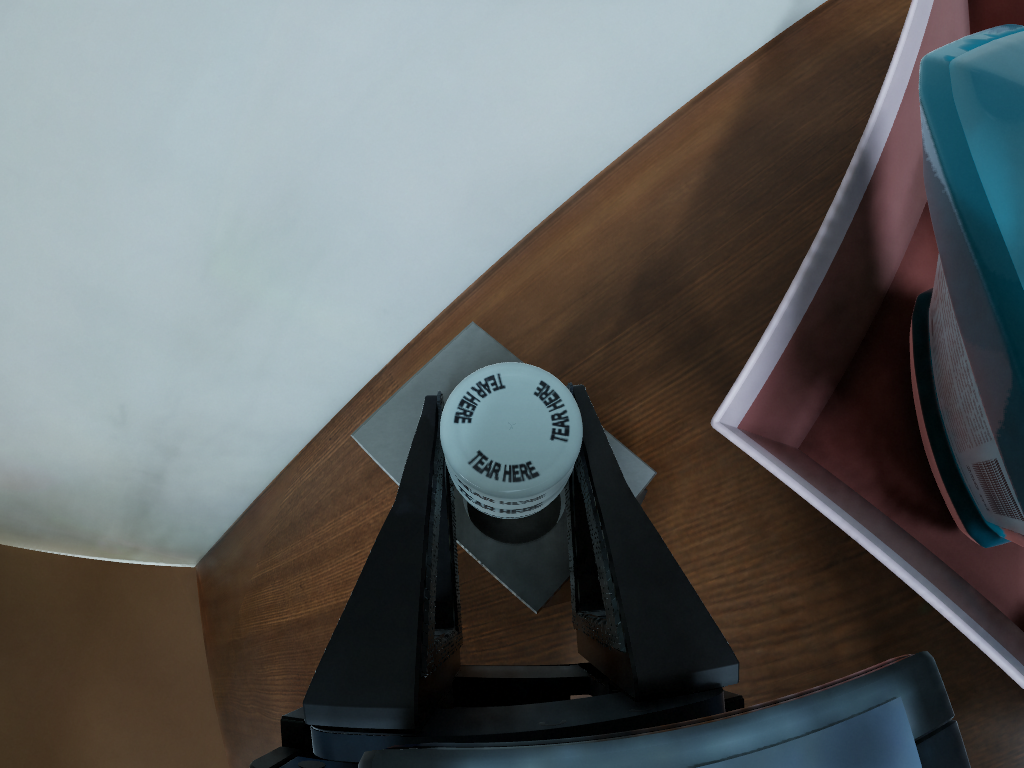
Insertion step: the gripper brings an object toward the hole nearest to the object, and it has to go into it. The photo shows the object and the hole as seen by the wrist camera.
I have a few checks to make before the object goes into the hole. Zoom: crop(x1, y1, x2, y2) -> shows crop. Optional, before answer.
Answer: crop(410, 360, 620, 570)
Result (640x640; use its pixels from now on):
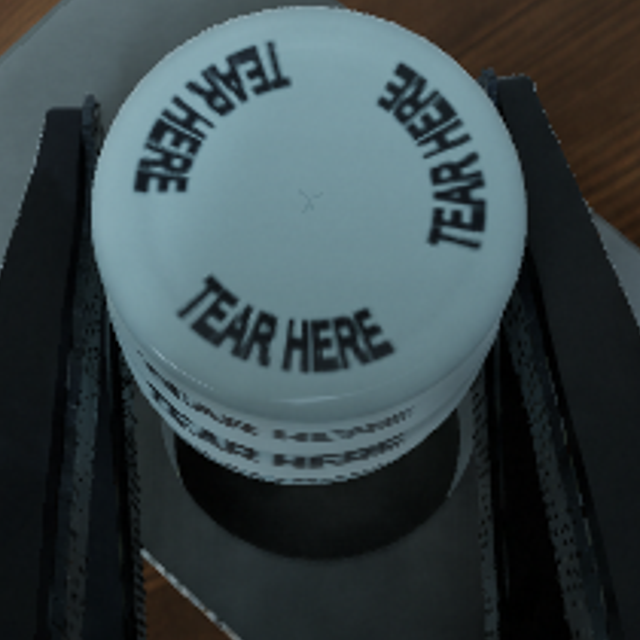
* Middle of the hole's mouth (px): [319, 401]
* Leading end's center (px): [303, 312]
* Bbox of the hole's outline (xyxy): [159, 249, 478, 560]
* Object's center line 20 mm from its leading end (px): [306, 249]
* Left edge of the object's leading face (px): [127, 310]
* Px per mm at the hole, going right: 9.4
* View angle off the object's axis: 14 degrees
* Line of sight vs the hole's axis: 12 degrees
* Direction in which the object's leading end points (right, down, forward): [-0.02, 0.39, 0.92]
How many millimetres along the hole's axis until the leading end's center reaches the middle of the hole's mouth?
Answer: Can't tell exactly from nearly end-on: roughly 23 to 40 mm. A look from the side would settle it.
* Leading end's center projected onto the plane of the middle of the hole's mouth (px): [302, 375]
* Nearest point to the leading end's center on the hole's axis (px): [324, 342]
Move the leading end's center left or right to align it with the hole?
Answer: Right
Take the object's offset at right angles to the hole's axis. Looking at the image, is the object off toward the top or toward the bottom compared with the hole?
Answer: It's off toward the top of the image.
